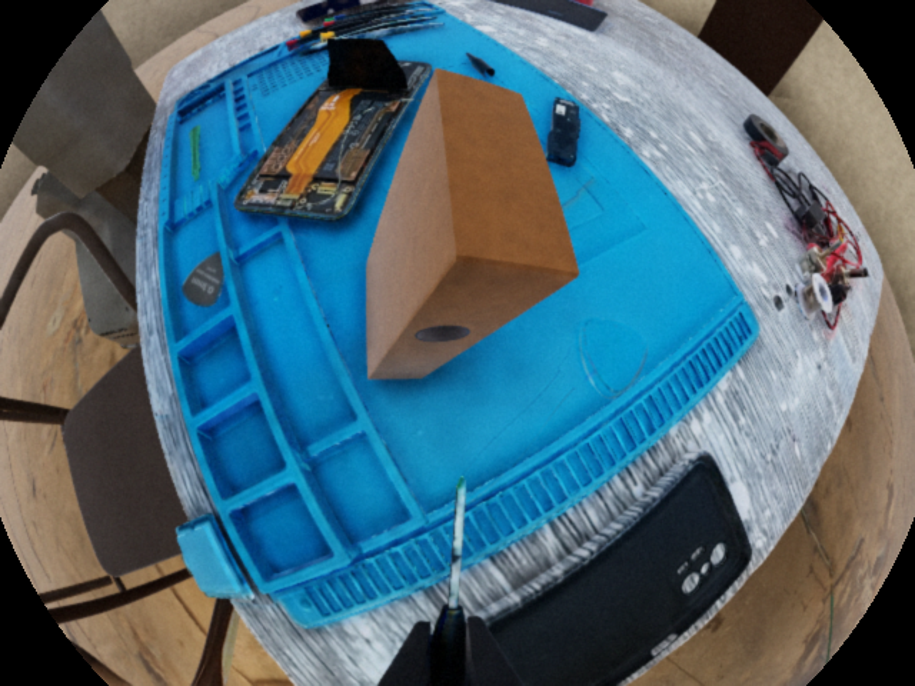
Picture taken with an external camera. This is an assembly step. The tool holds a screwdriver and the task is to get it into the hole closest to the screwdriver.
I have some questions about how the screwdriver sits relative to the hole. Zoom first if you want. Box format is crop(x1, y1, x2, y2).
crop(310, 270, 650, 610)
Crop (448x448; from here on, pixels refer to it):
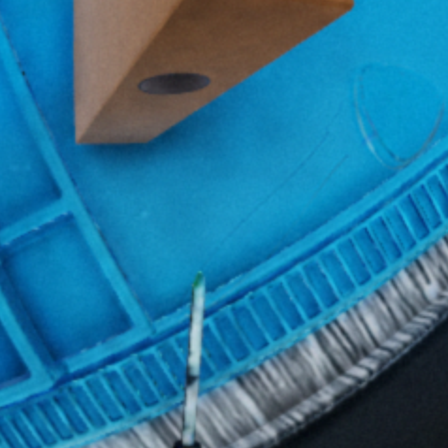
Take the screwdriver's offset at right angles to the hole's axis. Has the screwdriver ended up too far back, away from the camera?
Yes
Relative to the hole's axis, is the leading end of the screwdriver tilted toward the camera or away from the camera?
Away
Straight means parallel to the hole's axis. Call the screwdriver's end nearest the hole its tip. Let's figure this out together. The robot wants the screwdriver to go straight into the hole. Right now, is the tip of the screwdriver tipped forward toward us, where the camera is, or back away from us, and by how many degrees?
Back away from us, 7 degrees.
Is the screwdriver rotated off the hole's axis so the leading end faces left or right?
Right
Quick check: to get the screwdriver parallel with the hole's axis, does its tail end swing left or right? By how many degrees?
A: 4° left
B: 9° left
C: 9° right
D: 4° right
C
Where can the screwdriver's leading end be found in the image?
(200, 270)
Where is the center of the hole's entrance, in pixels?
(174, 84)
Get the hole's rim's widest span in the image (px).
67 px
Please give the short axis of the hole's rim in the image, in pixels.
19 px
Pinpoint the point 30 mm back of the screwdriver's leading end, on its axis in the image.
(188, 426)
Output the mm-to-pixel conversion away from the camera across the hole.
1.6
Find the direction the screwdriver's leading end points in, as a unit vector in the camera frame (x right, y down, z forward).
[0.07, -0.93, 0.37]
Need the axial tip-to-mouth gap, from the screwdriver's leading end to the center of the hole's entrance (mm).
33.7 mm
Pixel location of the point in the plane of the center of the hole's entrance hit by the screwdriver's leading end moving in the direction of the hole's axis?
(183, 89)
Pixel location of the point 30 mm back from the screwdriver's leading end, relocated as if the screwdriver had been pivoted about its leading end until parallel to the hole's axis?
(214, 418)
